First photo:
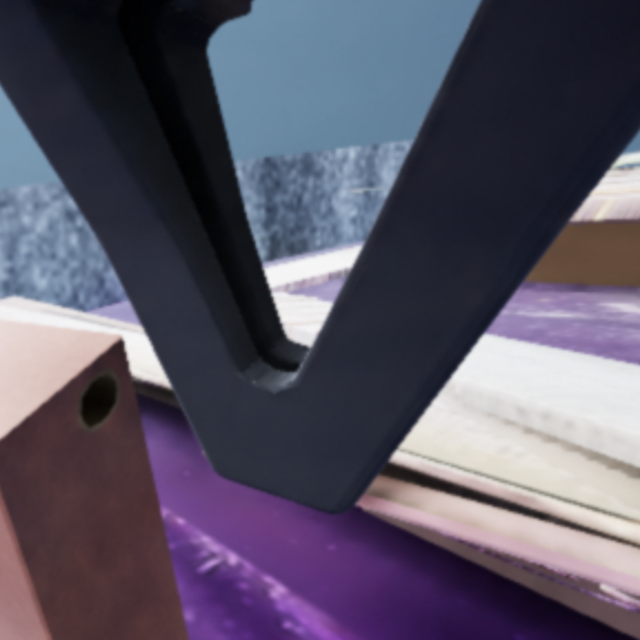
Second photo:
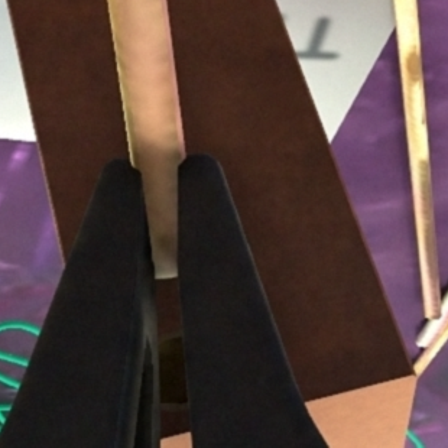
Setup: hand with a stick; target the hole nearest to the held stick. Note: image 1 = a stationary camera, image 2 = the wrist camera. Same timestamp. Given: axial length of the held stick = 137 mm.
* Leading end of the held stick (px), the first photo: [210, 442]
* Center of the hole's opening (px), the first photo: [99, 400]
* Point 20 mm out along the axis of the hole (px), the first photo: [225, 431]
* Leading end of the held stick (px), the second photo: [172, 265]
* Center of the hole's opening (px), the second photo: [181, 369]
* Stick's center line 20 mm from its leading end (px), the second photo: [155, 139]
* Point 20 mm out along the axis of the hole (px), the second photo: [173, 274]
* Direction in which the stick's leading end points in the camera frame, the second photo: [0.06, 0.68, 0.73]
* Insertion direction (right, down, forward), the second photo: [0.03, 0.65, 0.76]
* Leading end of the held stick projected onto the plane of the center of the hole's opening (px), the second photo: [180, 350]
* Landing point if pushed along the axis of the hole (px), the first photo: [100, 412]
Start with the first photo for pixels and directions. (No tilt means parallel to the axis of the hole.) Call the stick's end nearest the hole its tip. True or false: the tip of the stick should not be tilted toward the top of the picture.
True
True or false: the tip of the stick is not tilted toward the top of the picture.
False
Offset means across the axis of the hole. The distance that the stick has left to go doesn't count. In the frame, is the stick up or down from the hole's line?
It's down from the line in the frame.
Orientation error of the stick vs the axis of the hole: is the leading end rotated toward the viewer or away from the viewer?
Toward
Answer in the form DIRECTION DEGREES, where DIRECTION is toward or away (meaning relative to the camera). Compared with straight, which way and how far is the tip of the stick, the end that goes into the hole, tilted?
toward 2.9
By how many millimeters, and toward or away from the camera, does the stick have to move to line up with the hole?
1.1 mm toward the camera.
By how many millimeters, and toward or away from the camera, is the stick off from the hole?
1.1 mm away from the camera.
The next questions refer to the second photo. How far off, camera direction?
2.2 mm too far from the camera.
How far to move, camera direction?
2.2 mm toward the camera.
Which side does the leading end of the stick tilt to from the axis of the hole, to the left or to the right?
Right
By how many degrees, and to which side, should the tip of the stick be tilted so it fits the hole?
1.5° to the left
